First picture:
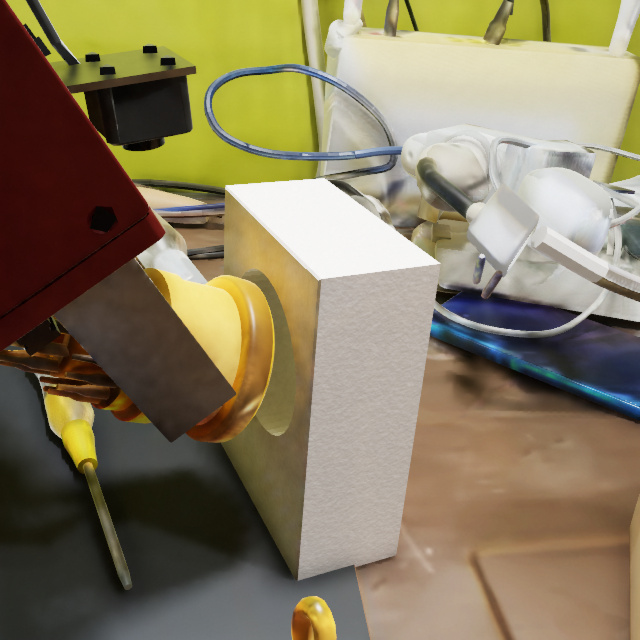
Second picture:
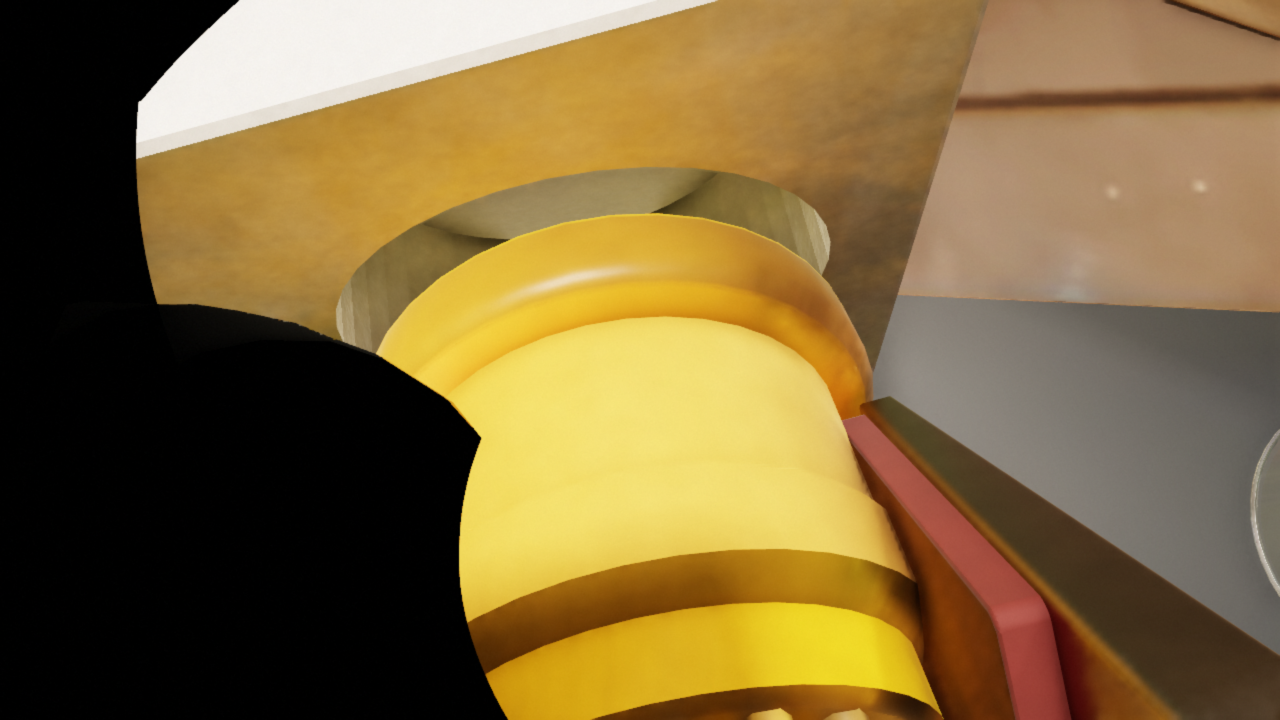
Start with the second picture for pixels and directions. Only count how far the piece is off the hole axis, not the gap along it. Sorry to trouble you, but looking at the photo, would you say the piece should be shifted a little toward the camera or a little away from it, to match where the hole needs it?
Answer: toward
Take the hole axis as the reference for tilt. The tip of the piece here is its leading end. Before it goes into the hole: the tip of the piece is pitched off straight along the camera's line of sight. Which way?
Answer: Away from the lens
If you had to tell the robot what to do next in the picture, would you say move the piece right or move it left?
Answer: I'd say move it left.
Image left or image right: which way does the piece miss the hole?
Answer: Image right
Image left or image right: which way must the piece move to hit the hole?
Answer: Image left
